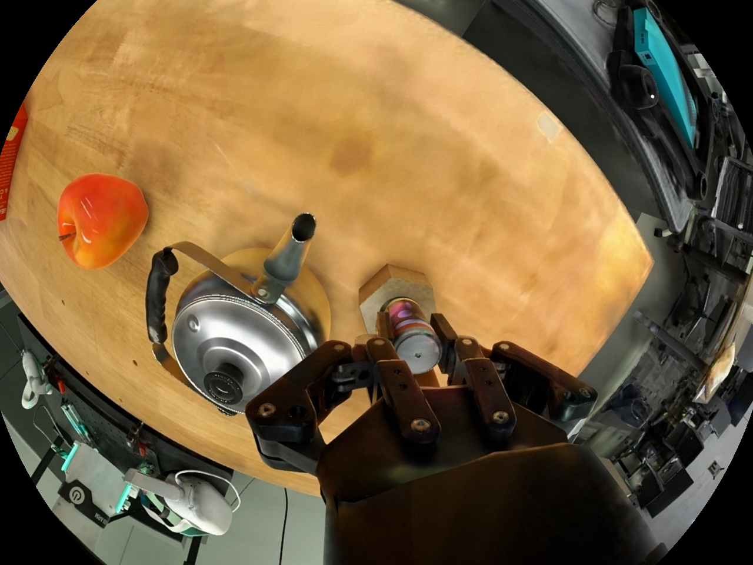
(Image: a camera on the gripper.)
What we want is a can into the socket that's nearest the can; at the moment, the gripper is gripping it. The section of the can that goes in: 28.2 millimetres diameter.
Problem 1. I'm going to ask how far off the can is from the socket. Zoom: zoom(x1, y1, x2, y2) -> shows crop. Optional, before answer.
zoom(320, 250, 450, 380)
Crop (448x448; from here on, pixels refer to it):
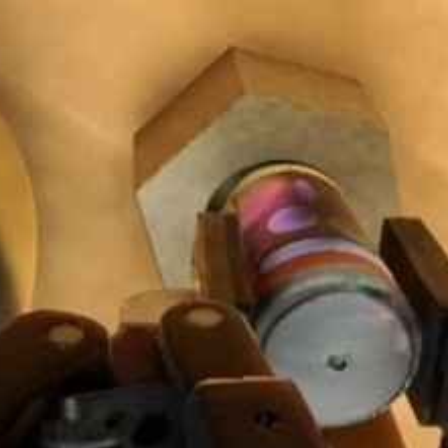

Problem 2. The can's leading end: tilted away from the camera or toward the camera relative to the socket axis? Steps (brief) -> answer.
If it were straight, the can would be seen about 31° from end-on
It's seen about 24° from end-on
Its tail end leans 31 - 24 = 7° toward the camera, so its leading end points away from the camera
Answer: Away

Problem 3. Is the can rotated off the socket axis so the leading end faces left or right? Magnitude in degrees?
0°

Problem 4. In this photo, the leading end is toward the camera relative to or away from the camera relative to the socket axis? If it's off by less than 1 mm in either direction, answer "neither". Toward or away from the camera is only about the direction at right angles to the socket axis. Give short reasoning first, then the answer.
Leading end at (284, 223), socket at (276, 224)
Gap along the axis ≈ 1.2 mm
Pushed straight in, it lands at (283, 220)
Its miss has a component of 1.8 px toward the camera
Scale that way ≈ 4.12 px/mm
Offset = 1.8 / 4.12 = 0.4 mm
Answer: neither

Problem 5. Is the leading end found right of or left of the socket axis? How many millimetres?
1.7 mm right

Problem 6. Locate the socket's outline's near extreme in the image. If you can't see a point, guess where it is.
(257, 161)

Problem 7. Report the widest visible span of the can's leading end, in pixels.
132

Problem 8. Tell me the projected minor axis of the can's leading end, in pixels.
120

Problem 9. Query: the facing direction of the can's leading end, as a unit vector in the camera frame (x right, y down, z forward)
[-0.03, -0.28, 0.96]

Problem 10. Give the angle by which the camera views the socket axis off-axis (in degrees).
31
